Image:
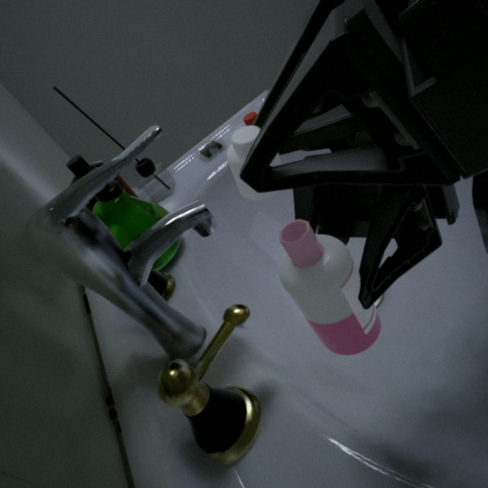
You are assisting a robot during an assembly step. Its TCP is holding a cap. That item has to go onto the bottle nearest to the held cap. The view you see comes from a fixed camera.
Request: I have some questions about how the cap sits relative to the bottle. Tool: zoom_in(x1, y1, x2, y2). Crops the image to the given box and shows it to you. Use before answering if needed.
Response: zoom_in(180, 100, 380, 300)
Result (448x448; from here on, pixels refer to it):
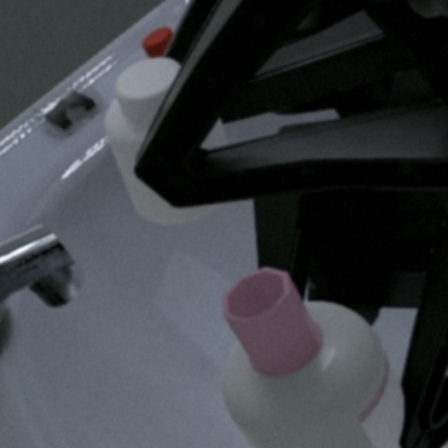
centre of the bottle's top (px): (255, 294)
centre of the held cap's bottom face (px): (183, 187)
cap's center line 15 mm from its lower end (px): (166, 134)
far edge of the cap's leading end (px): (168, 157)
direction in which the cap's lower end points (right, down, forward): [0.27, 0.62, 0.73]
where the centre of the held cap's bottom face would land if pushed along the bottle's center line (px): (242, 287)
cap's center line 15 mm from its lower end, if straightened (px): (152, 134)

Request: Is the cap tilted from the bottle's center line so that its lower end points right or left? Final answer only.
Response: left

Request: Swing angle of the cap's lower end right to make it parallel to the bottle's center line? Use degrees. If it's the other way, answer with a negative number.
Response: +9

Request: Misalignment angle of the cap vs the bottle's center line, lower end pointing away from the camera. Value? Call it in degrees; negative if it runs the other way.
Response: +10

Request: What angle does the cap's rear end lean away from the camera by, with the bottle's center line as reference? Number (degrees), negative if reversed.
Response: -10

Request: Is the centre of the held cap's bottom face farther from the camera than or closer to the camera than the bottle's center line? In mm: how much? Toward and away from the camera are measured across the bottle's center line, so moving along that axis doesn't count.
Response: 5 mm farther
